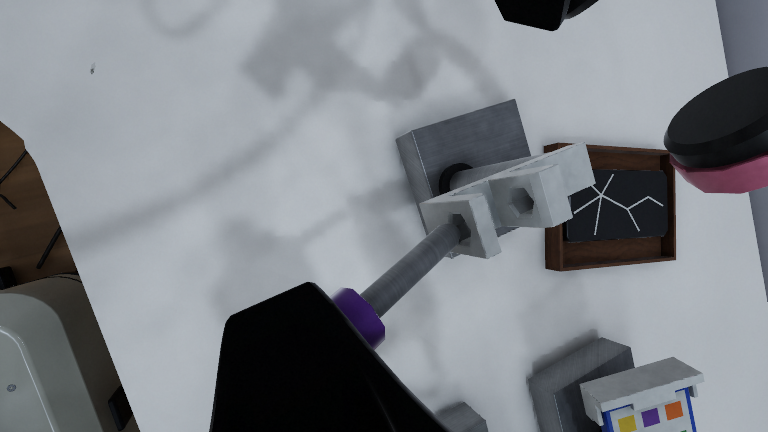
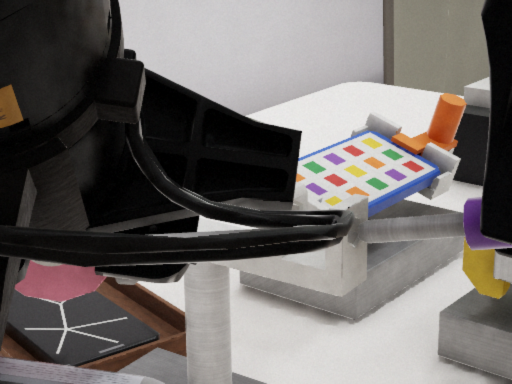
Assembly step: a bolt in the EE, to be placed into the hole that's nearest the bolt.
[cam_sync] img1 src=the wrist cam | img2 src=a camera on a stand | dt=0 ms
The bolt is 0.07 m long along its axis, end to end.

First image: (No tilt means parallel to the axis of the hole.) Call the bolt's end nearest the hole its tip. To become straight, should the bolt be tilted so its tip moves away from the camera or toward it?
It should be tilted so its tip moves toward the camera.
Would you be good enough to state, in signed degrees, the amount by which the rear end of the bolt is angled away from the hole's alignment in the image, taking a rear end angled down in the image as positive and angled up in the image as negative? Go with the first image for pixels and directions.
+15°
